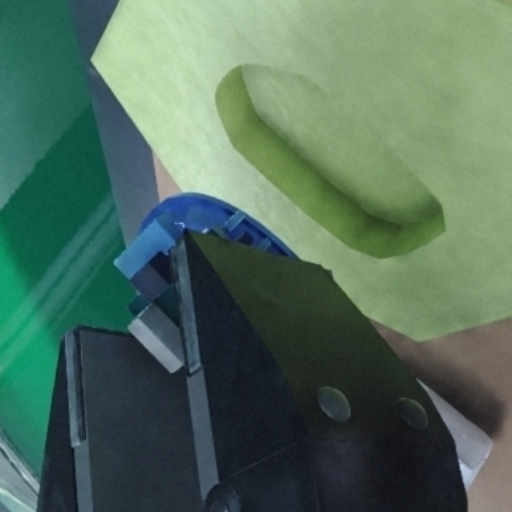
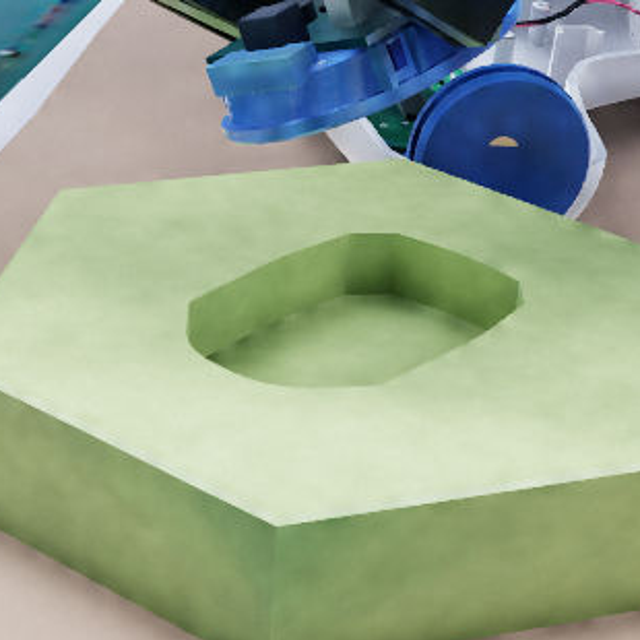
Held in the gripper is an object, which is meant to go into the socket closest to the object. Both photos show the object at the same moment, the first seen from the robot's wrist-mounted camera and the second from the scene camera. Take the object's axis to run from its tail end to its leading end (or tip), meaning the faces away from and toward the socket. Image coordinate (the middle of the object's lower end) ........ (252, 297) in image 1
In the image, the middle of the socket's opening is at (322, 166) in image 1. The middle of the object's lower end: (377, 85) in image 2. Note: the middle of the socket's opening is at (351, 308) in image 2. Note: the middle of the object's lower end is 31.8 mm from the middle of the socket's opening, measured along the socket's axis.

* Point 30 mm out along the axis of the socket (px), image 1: (243, 280)
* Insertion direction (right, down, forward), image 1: [0.52, -0.76, 0.39]
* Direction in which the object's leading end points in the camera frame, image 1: [0.45, -0.54, 0.71]
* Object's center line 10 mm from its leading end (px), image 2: (353, 13)
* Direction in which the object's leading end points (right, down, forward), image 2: [0.31, 0.88, 0.36]
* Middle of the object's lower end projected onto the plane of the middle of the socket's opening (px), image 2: (361, 300)
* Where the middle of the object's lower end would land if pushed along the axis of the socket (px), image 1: (336, 175)
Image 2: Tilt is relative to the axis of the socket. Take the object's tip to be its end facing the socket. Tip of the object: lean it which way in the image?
Left
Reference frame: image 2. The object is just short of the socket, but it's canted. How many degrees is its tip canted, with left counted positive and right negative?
-22°
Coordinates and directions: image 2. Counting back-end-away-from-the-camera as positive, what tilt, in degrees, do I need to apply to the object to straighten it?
-6 degrees
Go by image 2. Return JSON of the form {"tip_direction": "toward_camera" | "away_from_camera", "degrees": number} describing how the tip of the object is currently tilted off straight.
{"tip_direction": "toward_camera", "degrees": 6}
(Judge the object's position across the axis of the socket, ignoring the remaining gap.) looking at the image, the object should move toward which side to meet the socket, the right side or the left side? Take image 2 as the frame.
the left side
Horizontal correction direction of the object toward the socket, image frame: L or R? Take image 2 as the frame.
L
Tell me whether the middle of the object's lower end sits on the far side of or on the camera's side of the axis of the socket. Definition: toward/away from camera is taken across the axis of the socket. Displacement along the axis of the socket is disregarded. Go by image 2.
Far side
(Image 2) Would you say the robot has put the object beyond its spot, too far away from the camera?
Yes
